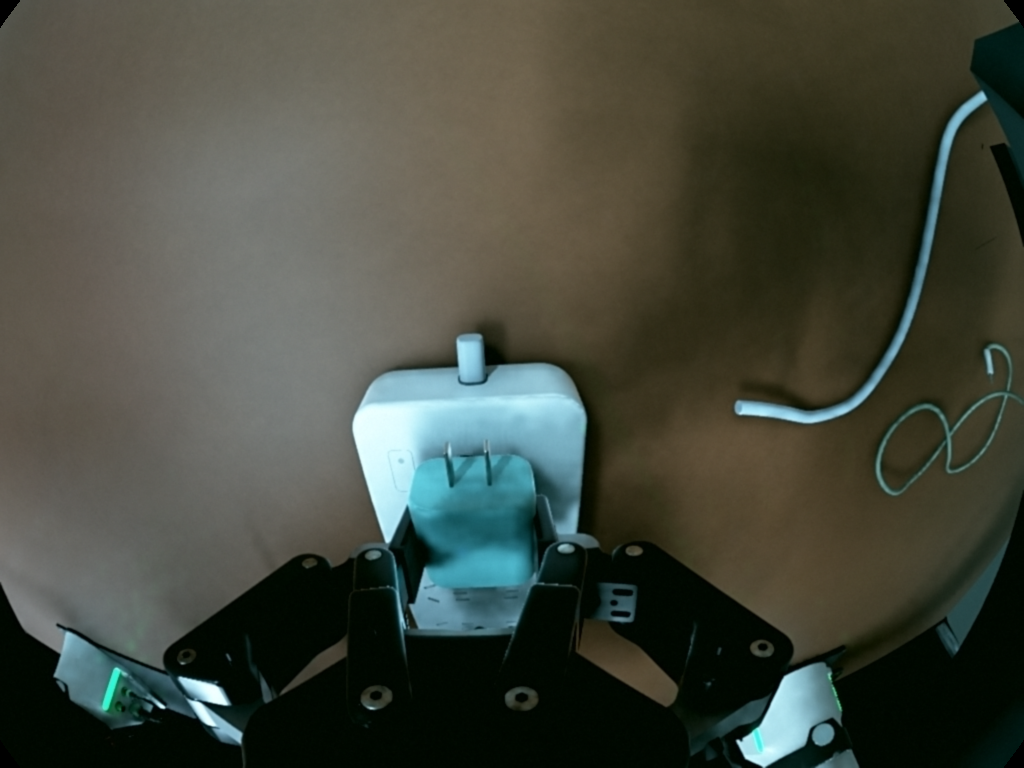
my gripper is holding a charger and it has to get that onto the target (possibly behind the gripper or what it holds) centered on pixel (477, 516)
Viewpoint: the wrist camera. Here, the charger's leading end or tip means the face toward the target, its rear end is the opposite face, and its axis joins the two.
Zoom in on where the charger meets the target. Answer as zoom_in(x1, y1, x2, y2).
zoom_in(270, 160, 780, 670)
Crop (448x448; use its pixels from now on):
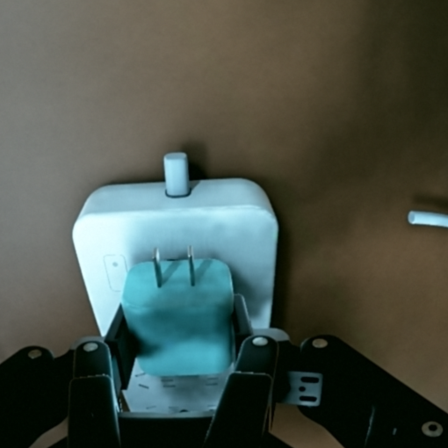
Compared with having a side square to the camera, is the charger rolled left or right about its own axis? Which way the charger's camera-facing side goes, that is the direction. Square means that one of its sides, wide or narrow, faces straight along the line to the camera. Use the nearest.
left
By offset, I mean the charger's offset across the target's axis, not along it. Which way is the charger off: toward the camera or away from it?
Toward the camera, 13.9 mm.
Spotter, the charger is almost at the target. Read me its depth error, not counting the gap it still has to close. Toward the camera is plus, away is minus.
+13.9 mm
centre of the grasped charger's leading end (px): [181, 296]
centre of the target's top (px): [182, 312]
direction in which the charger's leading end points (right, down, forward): [-0.05, -0.47, 0.88]
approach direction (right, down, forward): [-0.06, -0.47, 0.88]
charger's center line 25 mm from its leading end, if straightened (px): [181, 338]
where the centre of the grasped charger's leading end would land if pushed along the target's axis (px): [181, 291]
